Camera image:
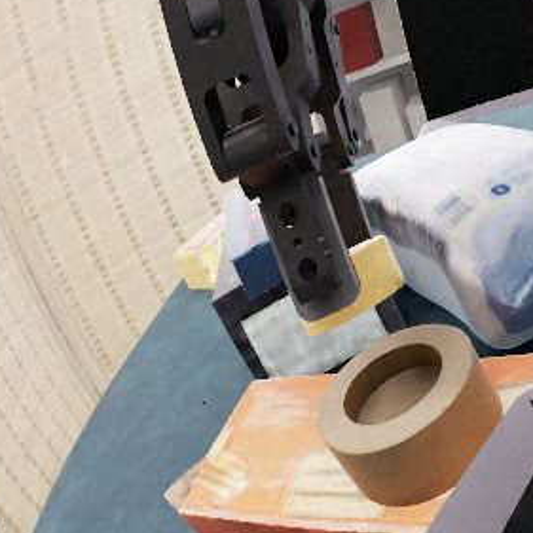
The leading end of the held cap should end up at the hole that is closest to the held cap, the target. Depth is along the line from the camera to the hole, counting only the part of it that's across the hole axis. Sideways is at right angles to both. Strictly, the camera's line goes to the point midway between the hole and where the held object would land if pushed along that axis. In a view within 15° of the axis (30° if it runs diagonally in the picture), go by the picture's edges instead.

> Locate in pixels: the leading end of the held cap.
[356, 307]

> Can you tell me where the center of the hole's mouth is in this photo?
[391, 382]

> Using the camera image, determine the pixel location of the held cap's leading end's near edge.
[360, 314]

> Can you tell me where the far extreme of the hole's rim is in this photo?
[377, 357]

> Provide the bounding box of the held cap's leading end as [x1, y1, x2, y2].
[308, 280, 405, 336]

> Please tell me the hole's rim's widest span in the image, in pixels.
113

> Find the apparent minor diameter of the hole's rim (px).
61

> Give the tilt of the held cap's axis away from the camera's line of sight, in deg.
83.0

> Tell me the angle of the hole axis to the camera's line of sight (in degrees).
60.6

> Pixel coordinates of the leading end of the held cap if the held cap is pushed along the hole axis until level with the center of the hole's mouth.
[392, 373]

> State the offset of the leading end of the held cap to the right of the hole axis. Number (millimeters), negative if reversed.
1.8

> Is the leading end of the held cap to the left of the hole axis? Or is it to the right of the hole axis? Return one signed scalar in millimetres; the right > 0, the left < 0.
1.8

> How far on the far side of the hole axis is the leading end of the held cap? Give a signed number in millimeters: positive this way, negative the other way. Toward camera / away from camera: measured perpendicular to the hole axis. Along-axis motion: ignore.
4.7

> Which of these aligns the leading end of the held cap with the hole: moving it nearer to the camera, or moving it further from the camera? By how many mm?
4.7 mm nearer

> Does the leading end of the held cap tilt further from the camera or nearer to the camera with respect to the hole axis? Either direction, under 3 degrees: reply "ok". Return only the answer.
nearer

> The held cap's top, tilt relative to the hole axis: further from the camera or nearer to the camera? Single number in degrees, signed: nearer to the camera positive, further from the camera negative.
-16.1

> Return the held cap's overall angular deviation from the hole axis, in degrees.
16.1
